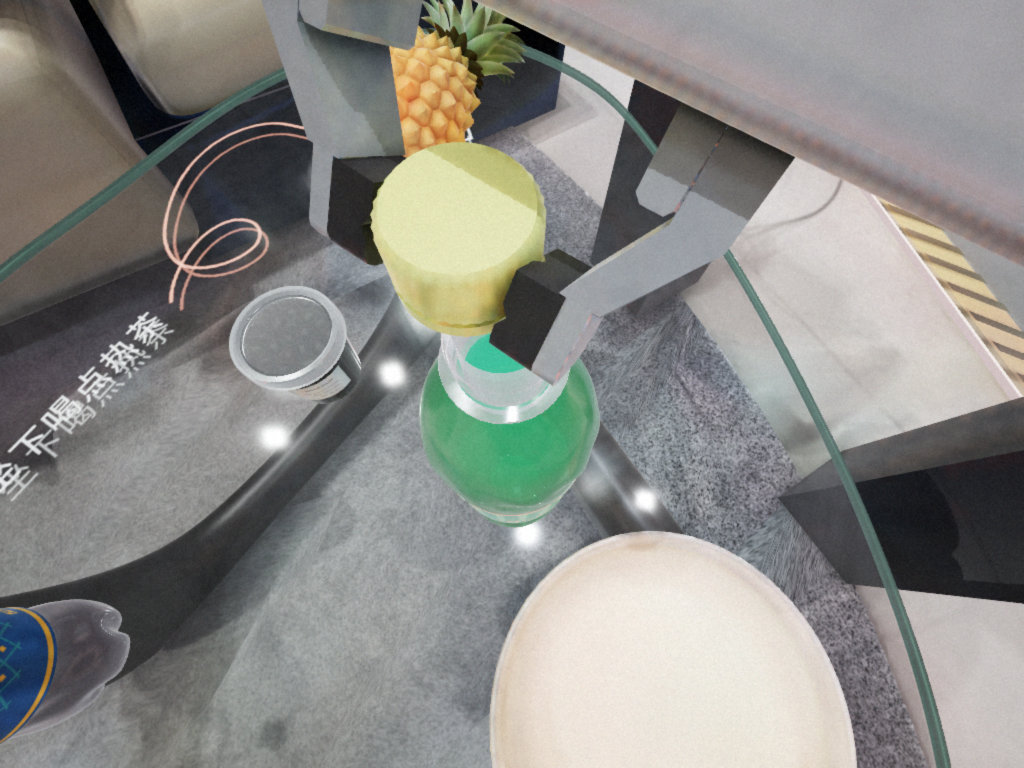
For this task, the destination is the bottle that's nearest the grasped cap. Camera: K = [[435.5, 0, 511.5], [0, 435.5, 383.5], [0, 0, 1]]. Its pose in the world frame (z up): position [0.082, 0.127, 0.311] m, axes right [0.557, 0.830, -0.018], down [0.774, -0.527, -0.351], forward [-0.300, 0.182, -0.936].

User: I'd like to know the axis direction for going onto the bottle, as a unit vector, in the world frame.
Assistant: [0.00, 0.00, -1.00]
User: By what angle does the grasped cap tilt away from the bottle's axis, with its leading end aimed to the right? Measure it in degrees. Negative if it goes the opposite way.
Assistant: -1
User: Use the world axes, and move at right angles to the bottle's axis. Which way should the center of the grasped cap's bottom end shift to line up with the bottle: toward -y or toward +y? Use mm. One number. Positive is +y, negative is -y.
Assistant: -0.3
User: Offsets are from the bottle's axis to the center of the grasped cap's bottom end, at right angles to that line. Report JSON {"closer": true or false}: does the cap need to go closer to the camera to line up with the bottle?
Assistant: {"closer": true}
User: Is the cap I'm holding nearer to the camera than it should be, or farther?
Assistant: It's farther than it should be.
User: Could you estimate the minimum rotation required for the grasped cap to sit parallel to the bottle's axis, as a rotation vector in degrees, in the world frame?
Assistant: [0, -2, 0]
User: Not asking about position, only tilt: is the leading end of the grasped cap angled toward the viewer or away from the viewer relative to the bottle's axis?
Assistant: Away
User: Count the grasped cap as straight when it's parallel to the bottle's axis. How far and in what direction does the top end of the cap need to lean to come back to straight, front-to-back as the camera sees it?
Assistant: 2° away from the camera
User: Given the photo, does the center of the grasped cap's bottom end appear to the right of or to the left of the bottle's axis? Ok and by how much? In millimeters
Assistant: Left, 5.3 mm
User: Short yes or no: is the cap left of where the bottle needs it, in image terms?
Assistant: Yes
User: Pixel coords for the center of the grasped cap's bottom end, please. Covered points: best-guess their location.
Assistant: [468, 269]
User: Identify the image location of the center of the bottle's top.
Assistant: [501, 326]
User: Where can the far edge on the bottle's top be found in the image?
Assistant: [493, 275]
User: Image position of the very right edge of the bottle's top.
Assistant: [561, 317]
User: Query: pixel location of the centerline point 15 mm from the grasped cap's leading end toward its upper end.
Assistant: [460, 221]
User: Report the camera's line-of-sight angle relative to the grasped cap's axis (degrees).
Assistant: 33°
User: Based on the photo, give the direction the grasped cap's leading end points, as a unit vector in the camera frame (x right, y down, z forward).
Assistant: [0.00, 0.31, 0.95]
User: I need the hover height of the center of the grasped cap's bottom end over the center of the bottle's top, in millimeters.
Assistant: 4.9 mm
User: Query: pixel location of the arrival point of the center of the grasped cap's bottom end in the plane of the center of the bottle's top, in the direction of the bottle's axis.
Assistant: [470, 282]
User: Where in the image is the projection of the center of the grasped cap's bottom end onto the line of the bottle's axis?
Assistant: [500, 314]
